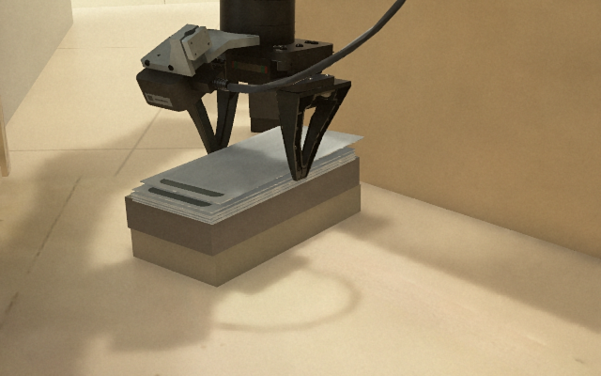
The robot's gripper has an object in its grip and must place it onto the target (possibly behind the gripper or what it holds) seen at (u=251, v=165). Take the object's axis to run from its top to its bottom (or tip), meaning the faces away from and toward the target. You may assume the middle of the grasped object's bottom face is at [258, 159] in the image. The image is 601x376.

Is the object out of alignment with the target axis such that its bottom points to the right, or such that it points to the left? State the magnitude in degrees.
right, 1 deg
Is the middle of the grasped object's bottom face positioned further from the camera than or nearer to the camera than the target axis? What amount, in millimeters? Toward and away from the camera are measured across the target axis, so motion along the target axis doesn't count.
Unclear from this view: somewhere between 6 mm nearer and 5 mm further. A closer look or another angle would help.
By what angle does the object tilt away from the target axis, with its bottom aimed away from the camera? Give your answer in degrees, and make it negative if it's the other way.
1
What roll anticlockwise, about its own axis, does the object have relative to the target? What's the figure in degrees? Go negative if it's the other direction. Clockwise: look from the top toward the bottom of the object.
0
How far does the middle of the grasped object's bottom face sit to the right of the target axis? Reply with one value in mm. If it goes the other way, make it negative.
5
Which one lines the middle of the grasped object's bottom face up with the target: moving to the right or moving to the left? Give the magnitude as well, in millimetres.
left, 5 mm
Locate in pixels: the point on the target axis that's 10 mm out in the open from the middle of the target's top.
[251, 154]
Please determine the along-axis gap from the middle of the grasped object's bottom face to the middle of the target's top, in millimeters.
5 mm
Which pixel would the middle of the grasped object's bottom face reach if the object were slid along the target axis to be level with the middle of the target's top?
[258, 165]
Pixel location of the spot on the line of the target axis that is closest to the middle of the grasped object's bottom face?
[251, 159]
